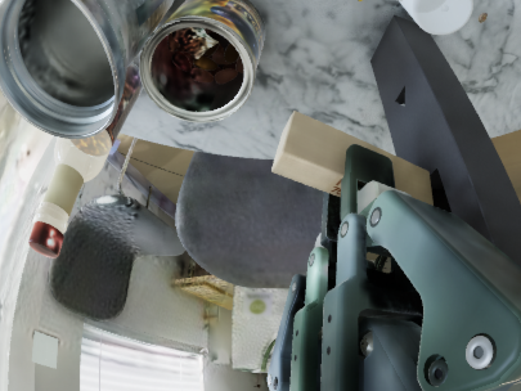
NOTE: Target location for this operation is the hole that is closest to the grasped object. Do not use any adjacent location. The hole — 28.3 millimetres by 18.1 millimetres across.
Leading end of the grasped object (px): (423, 197)
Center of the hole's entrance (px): (434, 200)
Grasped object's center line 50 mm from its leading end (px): (334, 161)
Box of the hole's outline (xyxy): [419, 167, 452, 233]
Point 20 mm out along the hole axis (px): (400, 197)
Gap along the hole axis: 4 mm
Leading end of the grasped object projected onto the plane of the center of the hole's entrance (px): (430, 198)
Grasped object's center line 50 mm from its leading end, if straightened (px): (327, 186)

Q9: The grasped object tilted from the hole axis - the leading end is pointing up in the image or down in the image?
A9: Down

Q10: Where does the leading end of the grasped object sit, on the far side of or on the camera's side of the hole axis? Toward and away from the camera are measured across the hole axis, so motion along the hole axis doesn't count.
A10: Far side

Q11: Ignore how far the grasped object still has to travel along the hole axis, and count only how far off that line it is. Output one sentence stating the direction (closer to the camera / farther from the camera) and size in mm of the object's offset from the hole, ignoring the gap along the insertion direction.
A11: The object is 4 mm farther from the camera.
